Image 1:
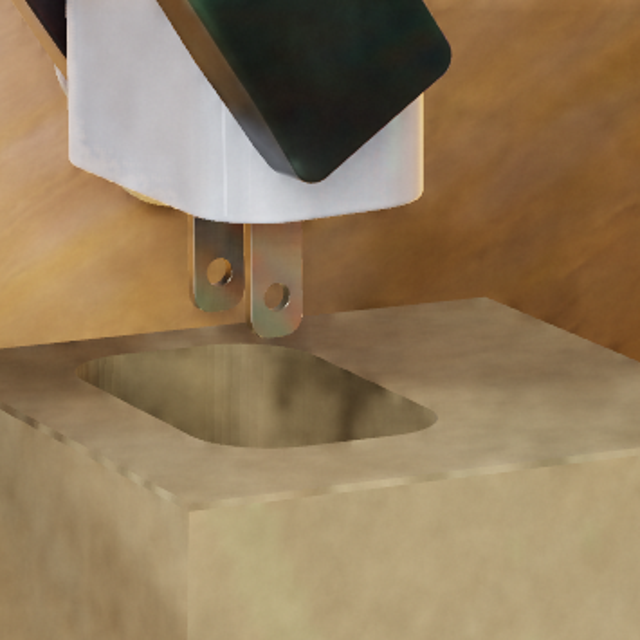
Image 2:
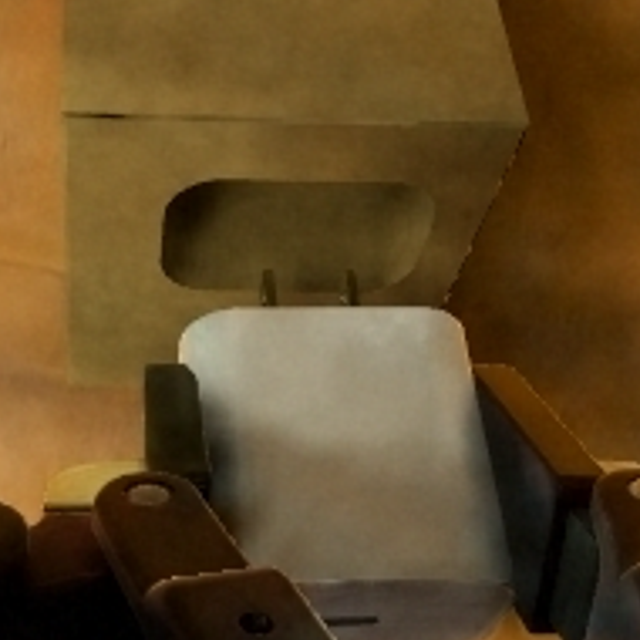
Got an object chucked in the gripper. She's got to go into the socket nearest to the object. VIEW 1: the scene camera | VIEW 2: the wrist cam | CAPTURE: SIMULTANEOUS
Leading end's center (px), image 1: (245, 322)
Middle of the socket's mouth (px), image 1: (254, 393)
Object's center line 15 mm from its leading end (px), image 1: (243, 187)
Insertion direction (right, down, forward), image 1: [-0.03, 0.97, 0.25]
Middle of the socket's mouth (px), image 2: (294, 240)
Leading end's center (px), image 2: (306, 276)
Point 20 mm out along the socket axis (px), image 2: (306, 342)
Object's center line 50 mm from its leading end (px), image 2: (341, 567)
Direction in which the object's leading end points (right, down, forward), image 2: [-0.04, -0.84, 0.54]
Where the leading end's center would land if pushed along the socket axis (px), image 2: (301, 237)
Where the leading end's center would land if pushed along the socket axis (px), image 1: (244, 392)
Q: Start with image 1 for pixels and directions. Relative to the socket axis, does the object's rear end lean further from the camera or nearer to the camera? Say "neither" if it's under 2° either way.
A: neither
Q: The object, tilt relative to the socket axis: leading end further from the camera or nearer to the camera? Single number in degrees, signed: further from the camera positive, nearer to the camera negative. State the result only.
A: 1
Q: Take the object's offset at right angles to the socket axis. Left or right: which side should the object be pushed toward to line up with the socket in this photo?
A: right
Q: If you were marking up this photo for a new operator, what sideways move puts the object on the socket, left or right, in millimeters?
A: Right, 1.1 mm
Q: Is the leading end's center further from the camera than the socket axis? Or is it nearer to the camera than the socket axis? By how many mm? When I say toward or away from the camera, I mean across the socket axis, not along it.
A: Further, 0.6 mm
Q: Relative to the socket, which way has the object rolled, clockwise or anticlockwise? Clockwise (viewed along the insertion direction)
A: Anticlockwise
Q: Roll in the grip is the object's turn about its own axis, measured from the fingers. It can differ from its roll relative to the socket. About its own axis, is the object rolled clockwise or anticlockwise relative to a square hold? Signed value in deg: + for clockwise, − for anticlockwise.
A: -1
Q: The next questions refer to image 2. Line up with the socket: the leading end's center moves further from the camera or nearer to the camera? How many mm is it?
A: Further, 0.4 mm
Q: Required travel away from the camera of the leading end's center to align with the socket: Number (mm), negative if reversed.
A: 0.4
